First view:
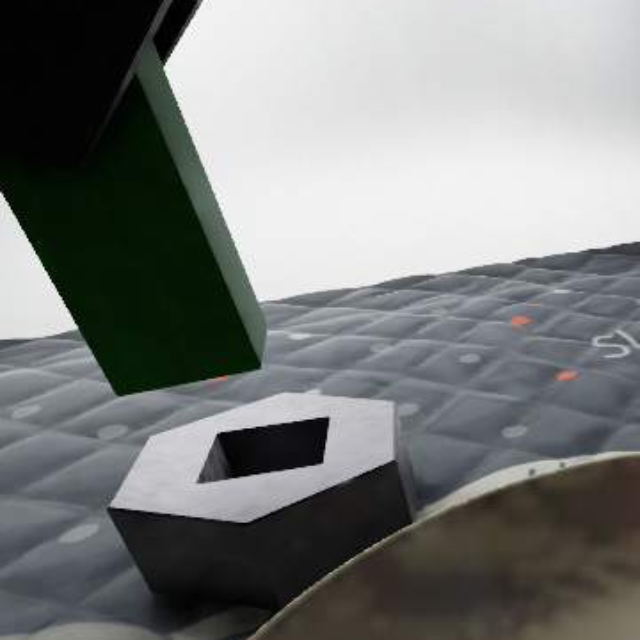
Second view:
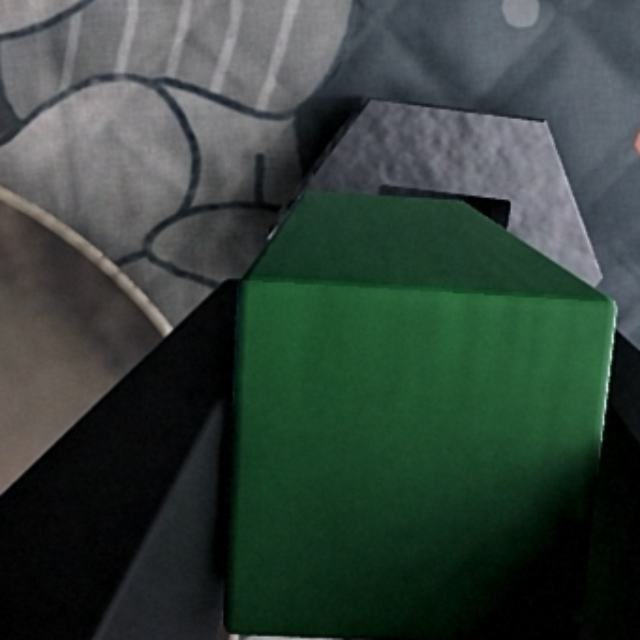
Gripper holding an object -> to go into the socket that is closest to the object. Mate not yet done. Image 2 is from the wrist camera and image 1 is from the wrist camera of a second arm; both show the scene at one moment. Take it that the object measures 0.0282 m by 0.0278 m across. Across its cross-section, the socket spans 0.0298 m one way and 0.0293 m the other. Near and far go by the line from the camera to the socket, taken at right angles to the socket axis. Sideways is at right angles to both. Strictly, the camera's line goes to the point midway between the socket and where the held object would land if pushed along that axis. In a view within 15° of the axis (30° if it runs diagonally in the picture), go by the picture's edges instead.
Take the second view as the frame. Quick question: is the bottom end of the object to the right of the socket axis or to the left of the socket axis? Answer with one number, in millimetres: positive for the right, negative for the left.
-14.5
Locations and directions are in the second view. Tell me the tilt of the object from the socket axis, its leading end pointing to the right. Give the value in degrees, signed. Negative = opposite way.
1
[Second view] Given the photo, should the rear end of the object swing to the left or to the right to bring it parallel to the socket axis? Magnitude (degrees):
right, 1°
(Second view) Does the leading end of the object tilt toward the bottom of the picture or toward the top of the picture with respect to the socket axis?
down
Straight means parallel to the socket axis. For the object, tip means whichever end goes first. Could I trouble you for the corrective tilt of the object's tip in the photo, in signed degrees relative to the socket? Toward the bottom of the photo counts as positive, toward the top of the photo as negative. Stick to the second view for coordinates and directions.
-3°
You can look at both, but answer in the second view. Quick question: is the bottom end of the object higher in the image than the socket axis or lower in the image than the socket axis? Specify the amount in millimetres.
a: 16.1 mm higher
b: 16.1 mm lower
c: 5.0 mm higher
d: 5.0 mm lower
c
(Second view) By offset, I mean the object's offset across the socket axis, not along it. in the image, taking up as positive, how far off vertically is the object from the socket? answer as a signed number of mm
+5.0 mm
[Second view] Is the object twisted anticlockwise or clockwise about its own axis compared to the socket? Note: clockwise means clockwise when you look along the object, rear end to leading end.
anticlockwise
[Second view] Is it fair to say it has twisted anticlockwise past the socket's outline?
Yes
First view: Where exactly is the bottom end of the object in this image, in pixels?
(199, 360)
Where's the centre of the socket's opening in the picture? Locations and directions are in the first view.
(268, 447)
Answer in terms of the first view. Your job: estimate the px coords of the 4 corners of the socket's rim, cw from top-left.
(217, 432), (330, 416), (322, 464), (195, 484)
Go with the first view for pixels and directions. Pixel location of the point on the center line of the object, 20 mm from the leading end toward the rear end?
(158, 274)
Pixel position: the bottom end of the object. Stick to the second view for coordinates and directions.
(378, 276)
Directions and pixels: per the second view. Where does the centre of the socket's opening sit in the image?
(436, 258)
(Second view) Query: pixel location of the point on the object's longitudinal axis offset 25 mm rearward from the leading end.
(386, 315)
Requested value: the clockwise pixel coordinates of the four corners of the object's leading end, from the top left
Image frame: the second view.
(302, 189), (465, 200), (451, 359), (293, 350)
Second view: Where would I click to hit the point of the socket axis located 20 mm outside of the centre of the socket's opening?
(450, 284)
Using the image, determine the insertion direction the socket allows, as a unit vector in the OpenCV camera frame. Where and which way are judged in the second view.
[-0.04, -0.18, 0.98]
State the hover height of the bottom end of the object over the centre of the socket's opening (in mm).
31.7 mm
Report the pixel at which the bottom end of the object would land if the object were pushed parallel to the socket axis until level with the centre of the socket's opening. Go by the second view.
(370, 237)
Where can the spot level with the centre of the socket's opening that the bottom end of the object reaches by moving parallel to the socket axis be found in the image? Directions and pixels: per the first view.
(246, 477)
